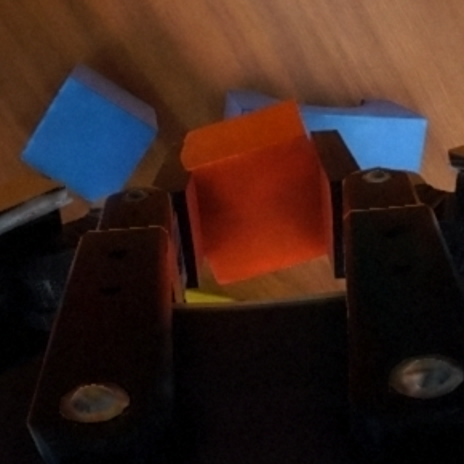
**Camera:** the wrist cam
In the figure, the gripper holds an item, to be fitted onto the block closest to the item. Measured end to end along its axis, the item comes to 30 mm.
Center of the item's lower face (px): (257, 165)
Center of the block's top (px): (335, 161)
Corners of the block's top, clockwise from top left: (242, 107), (429, 117), (414, 204), (230, 203)
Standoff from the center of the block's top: 0.0162 m
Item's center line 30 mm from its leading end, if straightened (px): (287, 209)
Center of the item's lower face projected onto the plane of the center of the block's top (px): (245, 147)

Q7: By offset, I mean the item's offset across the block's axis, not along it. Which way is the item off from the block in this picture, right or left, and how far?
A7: Left, 27.1 mm

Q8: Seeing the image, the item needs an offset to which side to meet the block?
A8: The right

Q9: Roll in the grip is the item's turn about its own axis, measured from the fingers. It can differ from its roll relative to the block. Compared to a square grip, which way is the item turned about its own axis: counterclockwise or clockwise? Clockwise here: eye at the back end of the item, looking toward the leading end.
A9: Counterclockwise

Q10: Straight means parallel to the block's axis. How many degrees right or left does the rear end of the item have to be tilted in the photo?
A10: 11° right.

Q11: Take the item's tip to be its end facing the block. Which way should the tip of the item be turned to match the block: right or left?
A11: Left

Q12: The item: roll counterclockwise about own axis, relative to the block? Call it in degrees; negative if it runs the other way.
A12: +25

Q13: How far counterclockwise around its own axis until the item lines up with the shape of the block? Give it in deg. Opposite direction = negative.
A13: -25

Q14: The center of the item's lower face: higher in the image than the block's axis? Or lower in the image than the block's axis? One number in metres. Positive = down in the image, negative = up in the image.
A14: -0.0065

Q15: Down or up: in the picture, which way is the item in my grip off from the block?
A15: up
